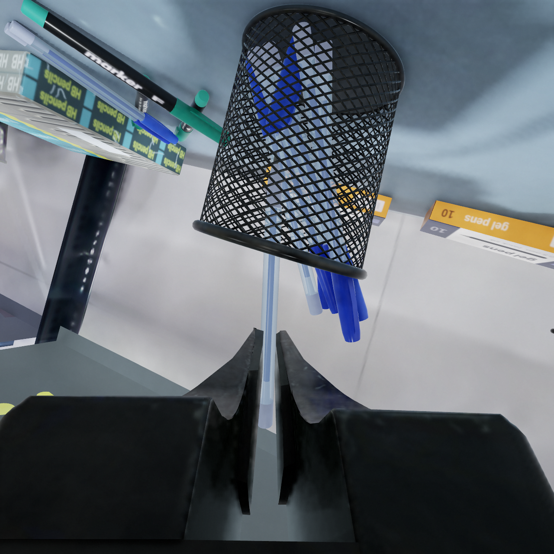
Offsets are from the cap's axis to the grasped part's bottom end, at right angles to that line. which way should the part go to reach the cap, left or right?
left

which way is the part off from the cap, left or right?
right

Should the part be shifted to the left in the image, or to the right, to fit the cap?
It should be shifted to the left.

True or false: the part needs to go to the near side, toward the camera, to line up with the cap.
False

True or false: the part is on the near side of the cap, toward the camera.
True

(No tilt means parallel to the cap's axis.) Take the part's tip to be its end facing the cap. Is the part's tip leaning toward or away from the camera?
It's leaning away from the camera.

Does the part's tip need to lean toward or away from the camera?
It needs to lean toward the camera.

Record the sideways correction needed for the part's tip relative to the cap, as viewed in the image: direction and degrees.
Right, 14°
